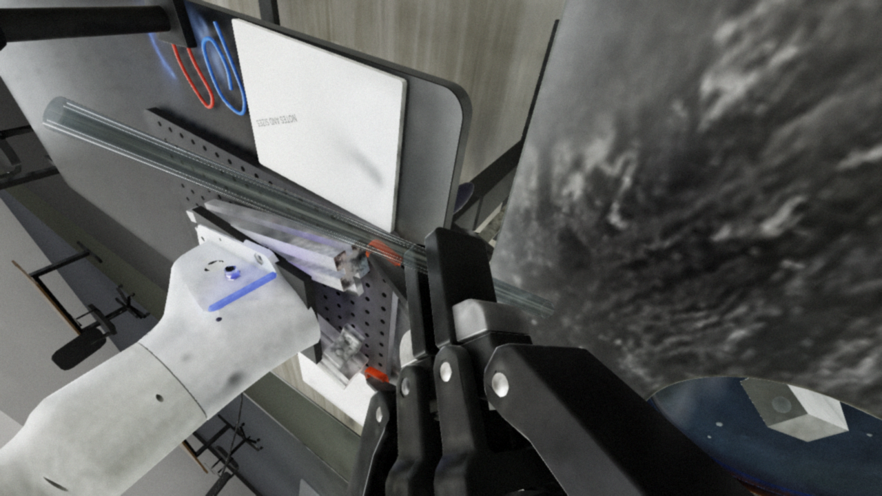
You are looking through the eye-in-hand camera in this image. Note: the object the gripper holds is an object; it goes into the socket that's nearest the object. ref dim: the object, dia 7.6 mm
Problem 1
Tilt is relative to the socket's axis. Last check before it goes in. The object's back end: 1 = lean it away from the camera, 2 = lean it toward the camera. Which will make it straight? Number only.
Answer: 1

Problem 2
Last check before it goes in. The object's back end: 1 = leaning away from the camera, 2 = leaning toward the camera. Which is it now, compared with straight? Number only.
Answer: 2

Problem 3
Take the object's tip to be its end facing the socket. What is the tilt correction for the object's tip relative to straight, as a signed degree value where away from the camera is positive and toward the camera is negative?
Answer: -7°
